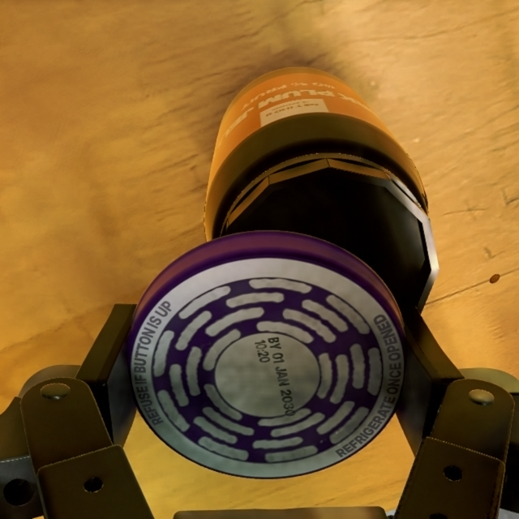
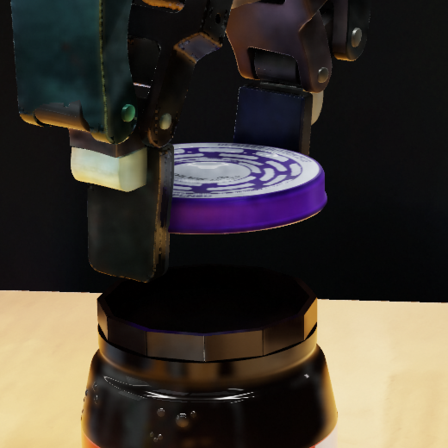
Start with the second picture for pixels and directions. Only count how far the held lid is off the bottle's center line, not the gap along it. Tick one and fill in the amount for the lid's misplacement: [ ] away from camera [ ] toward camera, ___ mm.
Away from camera, 19.8 mm

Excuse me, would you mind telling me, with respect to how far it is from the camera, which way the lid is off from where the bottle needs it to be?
Too far from the camera

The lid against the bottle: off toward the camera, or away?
away
